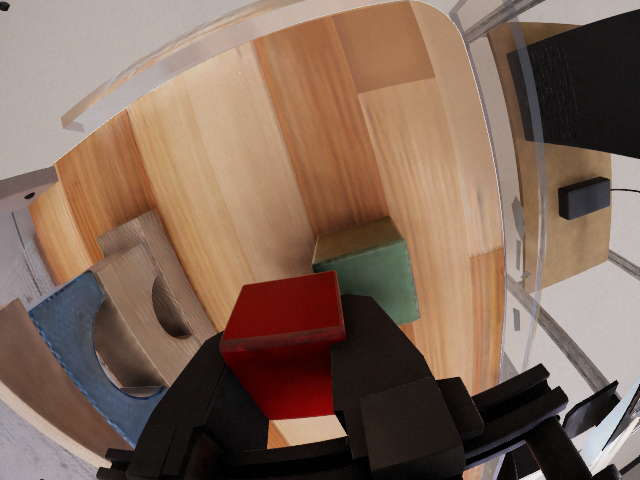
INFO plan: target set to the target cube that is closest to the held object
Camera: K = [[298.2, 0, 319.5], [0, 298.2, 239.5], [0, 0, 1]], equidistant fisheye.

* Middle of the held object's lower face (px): (298, 316)
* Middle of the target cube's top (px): (370, 295)
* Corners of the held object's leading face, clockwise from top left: (242, 282), (335, 267), (349, 345), (268, 356)
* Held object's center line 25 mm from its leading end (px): (294, 373)
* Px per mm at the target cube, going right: 3.2
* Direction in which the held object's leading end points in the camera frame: [-0.01, -0.35, 0.94]
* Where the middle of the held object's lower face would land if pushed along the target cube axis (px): (299, 312)
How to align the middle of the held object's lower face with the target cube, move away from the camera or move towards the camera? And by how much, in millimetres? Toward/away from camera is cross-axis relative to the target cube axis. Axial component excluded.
Towards, 7.0 mm
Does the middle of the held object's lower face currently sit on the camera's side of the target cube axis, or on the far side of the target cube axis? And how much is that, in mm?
Far side, 7.0 mm
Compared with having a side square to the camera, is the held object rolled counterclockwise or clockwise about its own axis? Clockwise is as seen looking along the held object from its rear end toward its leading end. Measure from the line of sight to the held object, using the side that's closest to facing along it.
Counterclockwise
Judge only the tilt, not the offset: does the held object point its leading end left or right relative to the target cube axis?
Left
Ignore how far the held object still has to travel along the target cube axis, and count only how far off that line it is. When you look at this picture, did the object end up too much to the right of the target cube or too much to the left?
left
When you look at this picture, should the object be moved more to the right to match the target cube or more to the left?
right
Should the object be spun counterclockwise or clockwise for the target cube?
Counterclockwise
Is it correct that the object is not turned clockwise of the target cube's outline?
No
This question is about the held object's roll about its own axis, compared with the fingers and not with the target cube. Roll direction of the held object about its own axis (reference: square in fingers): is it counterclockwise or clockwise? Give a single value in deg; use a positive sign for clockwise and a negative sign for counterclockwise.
+8.4
